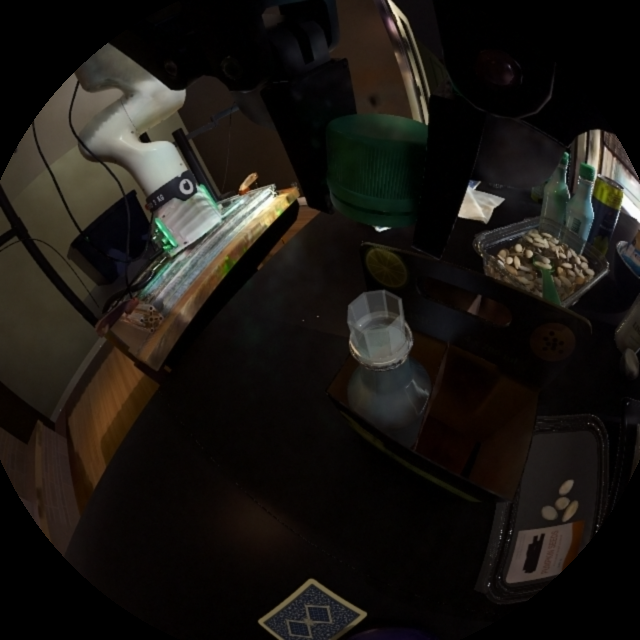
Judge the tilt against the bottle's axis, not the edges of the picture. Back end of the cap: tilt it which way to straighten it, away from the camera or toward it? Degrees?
Away from the camera, 12.1°

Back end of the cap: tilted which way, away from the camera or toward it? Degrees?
Toward the camera, 12.1°

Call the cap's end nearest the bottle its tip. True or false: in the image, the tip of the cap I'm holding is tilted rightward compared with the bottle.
False

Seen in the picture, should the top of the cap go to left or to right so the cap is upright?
left

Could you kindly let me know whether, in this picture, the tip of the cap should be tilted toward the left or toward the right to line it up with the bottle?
The tip should be tilted toward the right.

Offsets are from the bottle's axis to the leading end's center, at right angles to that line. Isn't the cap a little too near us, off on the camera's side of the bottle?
No

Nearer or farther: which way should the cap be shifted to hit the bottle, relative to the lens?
Nearer

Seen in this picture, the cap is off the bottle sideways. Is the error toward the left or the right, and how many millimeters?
Toward the right, 7.9 mm

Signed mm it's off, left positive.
-7.9 mm
